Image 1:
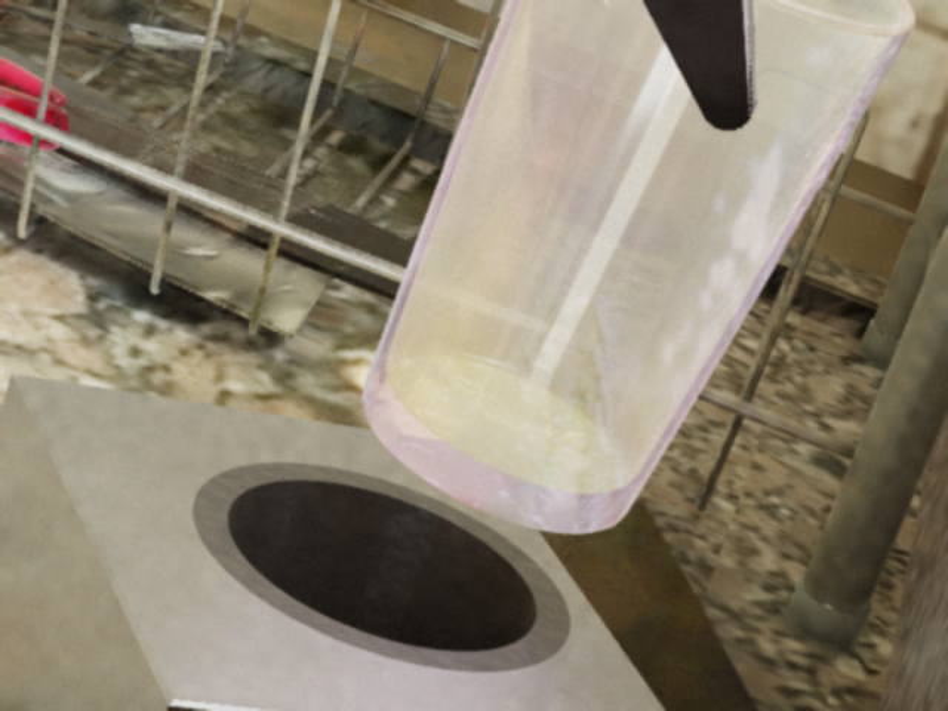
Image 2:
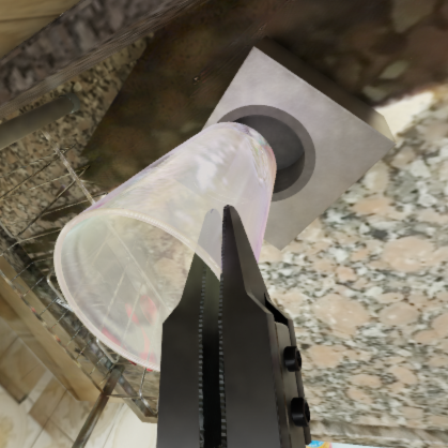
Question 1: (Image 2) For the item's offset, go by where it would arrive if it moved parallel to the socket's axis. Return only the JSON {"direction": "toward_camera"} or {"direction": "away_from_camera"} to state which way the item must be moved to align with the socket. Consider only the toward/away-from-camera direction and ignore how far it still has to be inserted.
{"direction": "away_from_camera"}

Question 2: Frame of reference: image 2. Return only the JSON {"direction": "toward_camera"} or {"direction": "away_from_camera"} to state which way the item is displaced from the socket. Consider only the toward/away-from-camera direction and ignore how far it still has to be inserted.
{"direction": "toward_camera"}

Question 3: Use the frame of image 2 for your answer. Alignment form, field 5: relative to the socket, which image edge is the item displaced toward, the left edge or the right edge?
Left edge

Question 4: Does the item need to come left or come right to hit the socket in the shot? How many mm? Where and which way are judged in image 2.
Right, 14.1 mm

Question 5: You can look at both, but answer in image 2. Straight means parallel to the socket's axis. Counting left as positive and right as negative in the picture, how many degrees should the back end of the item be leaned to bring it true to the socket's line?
-3°

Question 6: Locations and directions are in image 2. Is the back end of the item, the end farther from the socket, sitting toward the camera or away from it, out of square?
Toward the camera

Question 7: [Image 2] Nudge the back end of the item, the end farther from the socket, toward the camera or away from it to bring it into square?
Away from it
